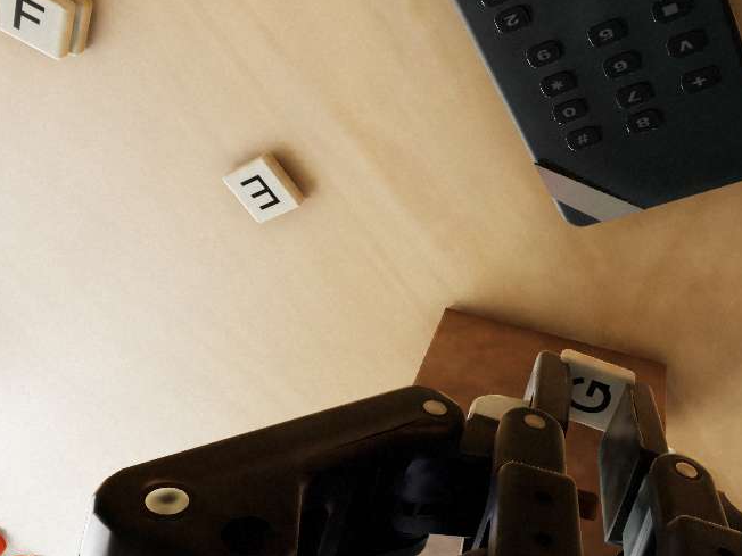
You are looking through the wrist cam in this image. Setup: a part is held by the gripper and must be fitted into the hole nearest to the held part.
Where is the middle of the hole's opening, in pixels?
[556, 497]
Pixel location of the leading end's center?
[575, 417]
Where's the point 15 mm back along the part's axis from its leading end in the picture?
[595, 374]
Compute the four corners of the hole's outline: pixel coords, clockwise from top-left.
[517, 473], [599, 494], [596, 522], [511, 499]
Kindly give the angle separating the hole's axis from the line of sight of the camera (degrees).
35°
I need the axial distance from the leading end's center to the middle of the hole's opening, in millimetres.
25 mm
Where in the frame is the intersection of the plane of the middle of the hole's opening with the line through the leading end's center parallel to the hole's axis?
[556, 477]
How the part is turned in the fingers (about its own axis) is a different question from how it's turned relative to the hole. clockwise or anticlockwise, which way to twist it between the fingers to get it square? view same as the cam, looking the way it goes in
anticlockwise
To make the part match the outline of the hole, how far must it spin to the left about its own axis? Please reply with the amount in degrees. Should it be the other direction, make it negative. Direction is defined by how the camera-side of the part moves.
-1
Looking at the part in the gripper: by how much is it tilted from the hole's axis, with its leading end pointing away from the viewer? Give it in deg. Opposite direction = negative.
-6
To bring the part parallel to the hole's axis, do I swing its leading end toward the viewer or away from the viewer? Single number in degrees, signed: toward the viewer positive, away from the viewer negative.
-6
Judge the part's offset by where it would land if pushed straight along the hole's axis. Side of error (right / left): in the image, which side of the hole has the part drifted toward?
Left
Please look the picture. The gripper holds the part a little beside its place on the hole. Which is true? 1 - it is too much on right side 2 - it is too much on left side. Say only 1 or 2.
2
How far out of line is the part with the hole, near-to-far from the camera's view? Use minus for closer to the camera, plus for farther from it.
+6 mm
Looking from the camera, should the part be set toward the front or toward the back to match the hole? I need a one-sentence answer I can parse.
It should be set toward the front.
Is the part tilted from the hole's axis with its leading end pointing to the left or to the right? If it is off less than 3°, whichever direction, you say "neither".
left
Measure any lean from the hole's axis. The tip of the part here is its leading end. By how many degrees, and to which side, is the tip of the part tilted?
5° to the left
